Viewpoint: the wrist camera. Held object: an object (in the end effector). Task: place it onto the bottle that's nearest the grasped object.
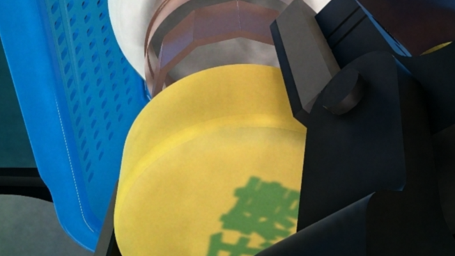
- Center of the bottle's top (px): x=237, y=108
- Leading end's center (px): x=240, y=166
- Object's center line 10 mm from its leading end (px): x=245, y=205
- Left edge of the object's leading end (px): x=124, y=178
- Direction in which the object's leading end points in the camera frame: [-0.08, -0.56, 0.83]
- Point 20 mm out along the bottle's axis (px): x=243, y=174
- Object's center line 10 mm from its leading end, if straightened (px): x=243, y=207
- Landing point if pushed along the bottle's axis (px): x=235, y=106
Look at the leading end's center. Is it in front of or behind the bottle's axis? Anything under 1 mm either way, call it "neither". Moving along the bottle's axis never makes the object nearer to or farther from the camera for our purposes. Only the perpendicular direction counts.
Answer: neither
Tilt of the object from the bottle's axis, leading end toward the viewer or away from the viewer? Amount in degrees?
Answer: 3° away
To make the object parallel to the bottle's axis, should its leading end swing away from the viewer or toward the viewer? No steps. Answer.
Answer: Toward
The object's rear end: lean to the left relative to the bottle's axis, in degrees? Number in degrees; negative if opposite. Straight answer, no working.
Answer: -1
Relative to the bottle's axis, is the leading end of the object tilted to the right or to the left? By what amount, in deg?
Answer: 1° left
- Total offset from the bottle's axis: 1 mm
